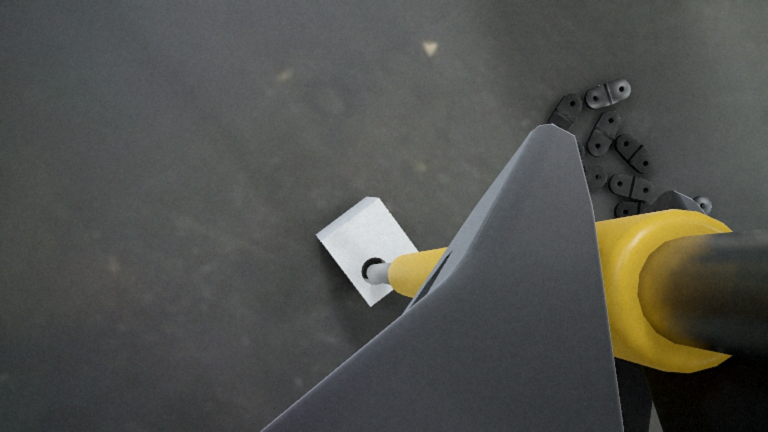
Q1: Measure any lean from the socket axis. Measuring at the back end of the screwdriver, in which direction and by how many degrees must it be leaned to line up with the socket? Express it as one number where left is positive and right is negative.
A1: -3°

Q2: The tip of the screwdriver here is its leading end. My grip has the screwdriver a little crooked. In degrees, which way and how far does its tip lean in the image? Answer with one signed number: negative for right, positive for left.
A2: -3°

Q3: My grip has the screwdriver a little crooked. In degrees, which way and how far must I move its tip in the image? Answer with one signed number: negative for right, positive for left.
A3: 3°

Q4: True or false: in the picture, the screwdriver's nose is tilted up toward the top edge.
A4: False

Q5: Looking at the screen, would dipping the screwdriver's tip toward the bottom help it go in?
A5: No
